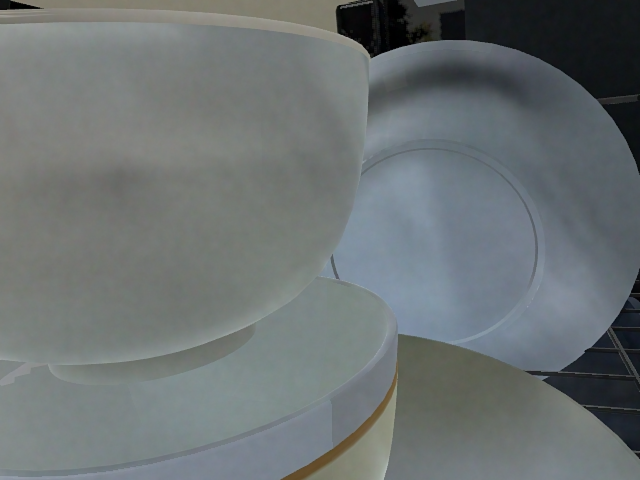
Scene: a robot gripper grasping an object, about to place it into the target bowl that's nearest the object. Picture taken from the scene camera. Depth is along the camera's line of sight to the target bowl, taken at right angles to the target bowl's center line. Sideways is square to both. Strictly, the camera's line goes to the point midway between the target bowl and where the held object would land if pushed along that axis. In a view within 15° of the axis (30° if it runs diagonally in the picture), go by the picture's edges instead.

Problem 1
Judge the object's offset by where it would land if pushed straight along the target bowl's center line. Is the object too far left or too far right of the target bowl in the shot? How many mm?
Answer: Left, 5.5 mm
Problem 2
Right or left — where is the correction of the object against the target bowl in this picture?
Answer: Right
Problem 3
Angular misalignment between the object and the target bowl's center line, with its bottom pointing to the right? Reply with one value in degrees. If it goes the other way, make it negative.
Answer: -1
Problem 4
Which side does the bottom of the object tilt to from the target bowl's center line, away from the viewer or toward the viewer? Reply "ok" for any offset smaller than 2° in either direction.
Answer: ok
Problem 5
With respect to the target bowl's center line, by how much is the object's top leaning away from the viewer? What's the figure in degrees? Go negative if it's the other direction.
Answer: +1
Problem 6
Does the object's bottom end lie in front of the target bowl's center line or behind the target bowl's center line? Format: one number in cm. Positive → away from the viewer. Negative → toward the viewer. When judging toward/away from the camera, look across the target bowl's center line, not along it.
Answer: -0.48
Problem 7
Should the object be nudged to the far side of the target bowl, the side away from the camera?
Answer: Yes
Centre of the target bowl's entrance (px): (180, 335)
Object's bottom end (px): (158, 338)
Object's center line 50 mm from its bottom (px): (127, 136)
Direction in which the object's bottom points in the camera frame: [0.09, 0.98, 0.18]
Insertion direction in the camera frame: [0.10, 0.97, 0.21]
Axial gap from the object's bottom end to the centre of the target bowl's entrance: 0.22 cm
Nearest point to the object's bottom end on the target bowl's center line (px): (179, 327)
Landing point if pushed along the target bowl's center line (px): (160, 346)
